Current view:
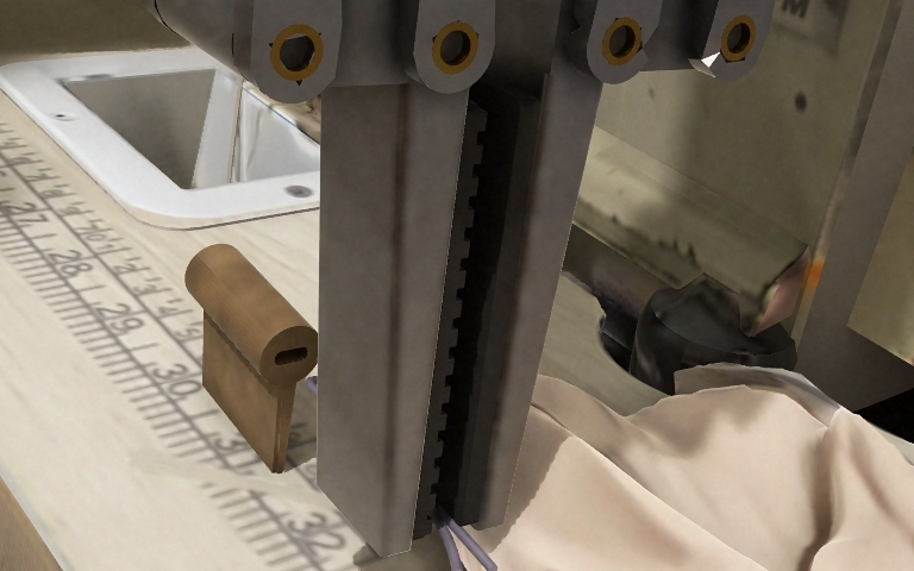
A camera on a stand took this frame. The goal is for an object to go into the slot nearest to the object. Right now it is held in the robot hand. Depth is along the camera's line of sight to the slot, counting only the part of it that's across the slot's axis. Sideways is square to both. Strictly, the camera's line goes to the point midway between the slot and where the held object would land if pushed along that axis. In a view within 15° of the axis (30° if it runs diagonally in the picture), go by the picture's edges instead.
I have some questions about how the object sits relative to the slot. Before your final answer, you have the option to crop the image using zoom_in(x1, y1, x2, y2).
zoom_in(220, 310, 340, 430)
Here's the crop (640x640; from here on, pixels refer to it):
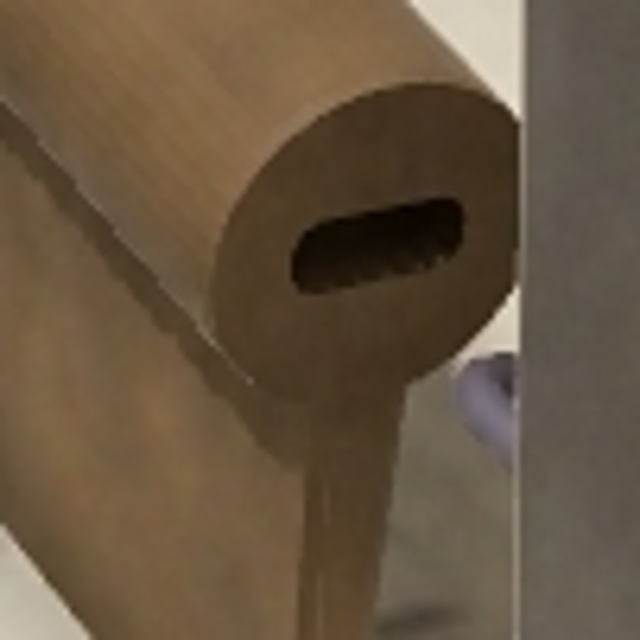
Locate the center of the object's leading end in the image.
[493, 362]
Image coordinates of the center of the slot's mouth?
[378, 245]
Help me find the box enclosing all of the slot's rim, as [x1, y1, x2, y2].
[290, 196, 466, 294]
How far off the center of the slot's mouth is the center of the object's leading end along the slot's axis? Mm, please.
5.4 mm
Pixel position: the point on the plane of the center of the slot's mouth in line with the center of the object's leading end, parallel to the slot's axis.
[412, 274]
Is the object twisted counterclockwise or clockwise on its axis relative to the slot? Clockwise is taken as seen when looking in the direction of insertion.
Clockwise
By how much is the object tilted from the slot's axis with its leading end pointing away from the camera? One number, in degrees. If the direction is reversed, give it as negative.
-1
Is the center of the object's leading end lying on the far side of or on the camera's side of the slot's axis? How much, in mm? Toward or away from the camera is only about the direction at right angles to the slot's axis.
1.9 mm to the far side
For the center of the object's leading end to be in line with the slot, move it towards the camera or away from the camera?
Towards
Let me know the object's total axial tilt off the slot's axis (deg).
1
